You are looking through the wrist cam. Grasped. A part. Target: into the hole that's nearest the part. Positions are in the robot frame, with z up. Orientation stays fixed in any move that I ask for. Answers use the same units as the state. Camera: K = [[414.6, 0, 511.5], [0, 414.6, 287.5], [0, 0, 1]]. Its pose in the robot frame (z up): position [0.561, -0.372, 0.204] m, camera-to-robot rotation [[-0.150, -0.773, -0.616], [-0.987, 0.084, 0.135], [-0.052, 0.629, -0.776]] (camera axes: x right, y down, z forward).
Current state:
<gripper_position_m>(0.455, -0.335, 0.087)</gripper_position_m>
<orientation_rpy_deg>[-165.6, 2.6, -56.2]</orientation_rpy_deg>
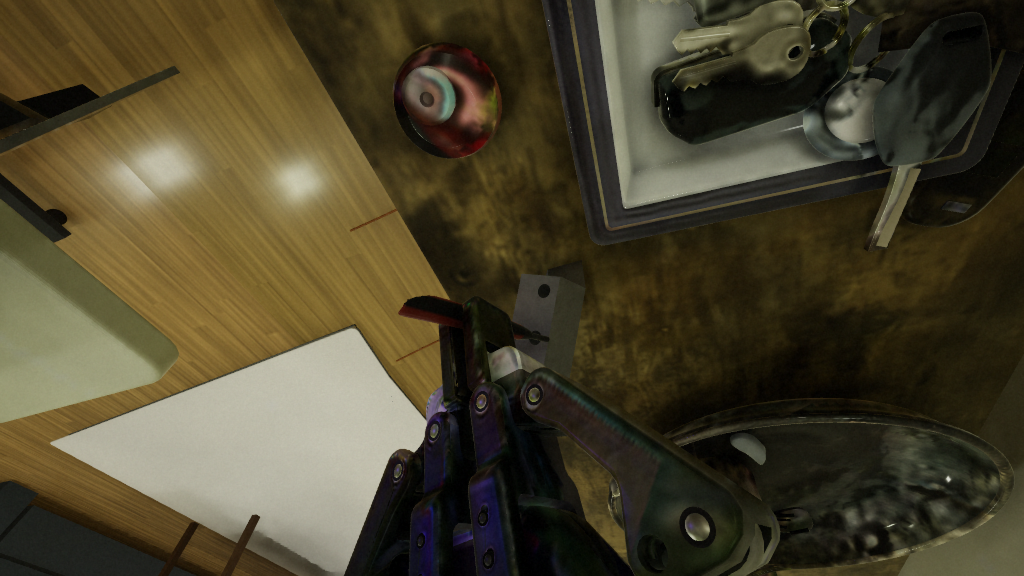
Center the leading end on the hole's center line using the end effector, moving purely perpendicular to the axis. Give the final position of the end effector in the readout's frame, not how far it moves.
(0.453, -0.329, 0.084)
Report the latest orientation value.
[-165.6, 2.6, -56.2]
